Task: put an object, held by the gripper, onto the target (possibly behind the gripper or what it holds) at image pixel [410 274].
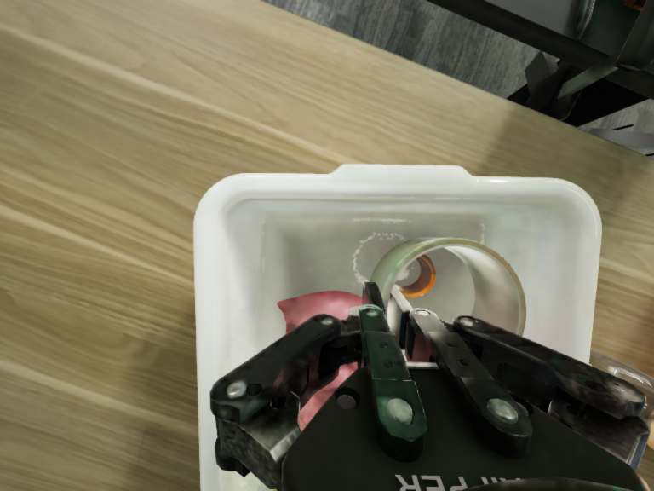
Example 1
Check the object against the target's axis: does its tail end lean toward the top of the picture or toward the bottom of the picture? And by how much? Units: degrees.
up, 3 degrees
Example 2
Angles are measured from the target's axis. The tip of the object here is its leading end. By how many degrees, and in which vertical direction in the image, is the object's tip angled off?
3° down
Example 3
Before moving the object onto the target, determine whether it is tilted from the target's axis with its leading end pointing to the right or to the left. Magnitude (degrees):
0 degrees
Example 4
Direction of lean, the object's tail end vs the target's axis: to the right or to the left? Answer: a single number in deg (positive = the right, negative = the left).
0
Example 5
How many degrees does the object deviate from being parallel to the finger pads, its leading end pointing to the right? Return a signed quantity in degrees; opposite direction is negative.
0
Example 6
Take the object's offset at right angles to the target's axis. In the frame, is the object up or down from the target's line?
It's down from the line in the frame.
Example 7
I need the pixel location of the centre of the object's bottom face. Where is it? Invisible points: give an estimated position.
(424,295)
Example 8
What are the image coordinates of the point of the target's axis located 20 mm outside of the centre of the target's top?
(418,279)
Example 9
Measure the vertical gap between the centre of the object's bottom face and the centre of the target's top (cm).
4.9 cm
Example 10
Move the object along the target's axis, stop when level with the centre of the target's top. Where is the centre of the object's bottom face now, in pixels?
(405,280)
